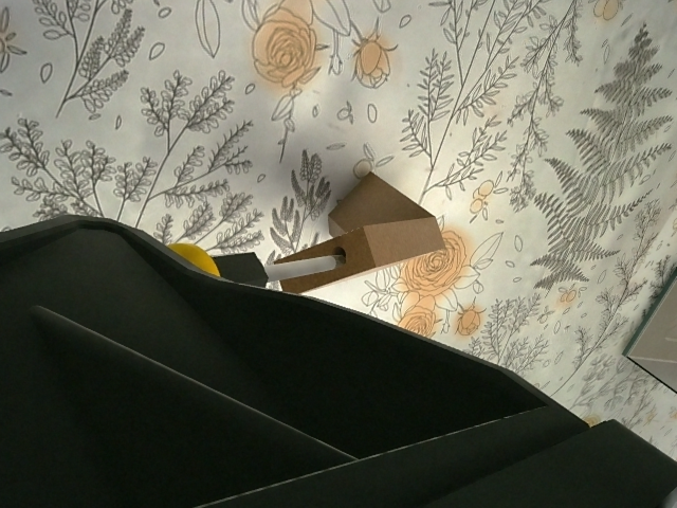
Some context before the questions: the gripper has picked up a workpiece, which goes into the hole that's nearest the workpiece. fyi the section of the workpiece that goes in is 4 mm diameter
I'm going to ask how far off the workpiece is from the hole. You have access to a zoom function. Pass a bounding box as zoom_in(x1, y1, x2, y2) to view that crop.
zoom_in(280, 200, 400, 320)
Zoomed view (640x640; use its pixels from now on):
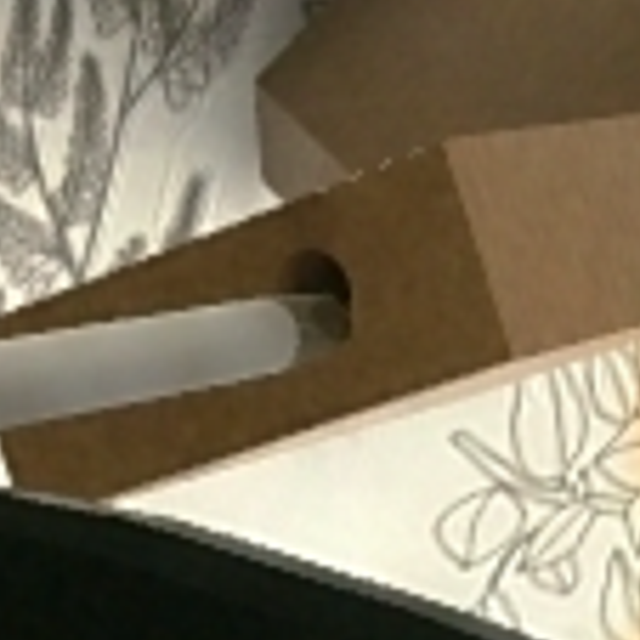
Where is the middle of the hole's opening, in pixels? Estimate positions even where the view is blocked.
(312, 292)
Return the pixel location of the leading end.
(345, 321)
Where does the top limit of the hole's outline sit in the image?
(303, 249)
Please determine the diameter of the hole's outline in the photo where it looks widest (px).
88 px
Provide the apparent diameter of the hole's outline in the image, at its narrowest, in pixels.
75 px
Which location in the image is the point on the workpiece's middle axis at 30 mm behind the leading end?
(34, 377)
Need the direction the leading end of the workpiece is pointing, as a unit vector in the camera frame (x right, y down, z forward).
[0.49, -0.08, 0.87]
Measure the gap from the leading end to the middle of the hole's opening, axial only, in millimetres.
3.2 mm
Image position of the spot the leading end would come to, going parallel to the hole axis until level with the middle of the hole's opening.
(373, 315)
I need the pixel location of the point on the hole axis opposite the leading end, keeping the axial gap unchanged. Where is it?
(283, 298)
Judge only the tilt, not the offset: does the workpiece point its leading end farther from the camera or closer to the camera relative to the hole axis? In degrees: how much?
Farther, 0.8°
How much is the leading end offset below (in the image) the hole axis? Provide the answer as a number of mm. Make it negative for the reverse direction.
2.0
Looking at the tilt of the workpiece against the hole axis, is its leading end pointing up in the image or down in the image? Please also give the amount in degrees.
Down, 1.3°
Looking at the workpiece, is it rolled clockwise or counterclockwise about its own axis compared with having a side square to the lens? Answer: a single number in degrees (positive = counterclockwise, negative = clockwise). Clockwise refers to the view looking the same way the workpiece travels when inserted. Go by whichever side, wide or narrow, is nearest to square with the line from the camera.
8.3
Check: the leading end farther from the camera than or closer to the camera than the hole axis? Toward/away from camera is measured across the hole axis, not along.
Closer
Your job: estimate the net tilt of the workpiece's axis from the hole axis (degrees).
1.5°
